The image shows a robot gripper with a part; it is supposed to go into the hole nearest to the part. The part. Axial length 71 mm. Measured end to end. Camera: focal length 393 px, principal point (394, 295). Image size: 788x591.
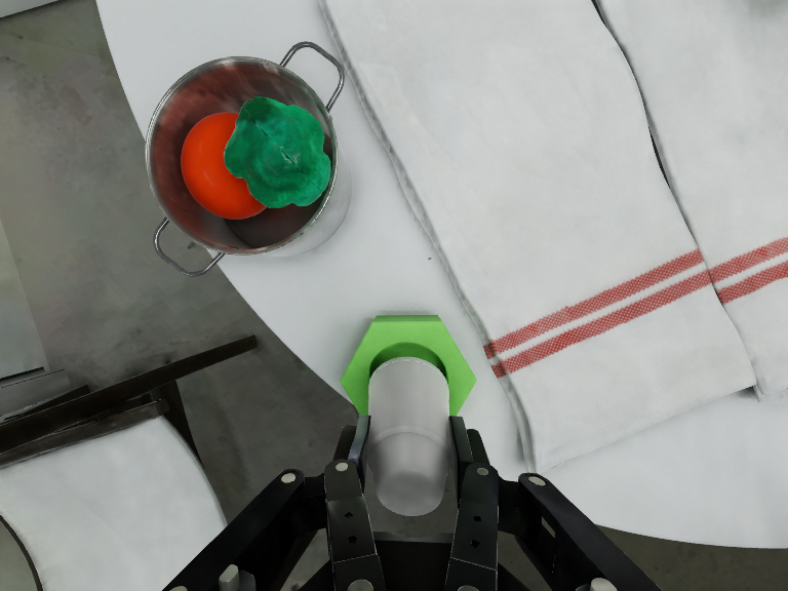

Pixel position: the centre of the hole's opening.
(407, 381)

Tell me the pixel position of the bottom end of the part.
(408, 391)

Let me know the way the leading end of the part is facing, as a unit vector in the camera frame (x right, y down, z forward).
[0.03, -0.32, 0.95]

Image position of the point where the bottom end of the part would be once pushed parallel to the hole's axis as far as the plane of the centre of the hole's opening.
(408, 387)

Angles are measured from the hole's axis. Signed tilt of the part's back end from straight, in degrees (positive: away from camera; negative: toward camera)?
+15°

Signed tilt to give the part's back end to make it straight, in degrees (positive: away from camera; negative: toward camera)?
-15°

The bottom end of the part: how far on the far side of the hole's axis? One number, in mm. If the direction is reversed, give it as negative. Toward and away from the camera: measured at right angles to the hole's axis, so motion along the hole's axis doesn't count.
+4

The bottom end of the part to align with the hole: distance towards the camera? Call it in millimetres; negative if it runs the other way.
+4
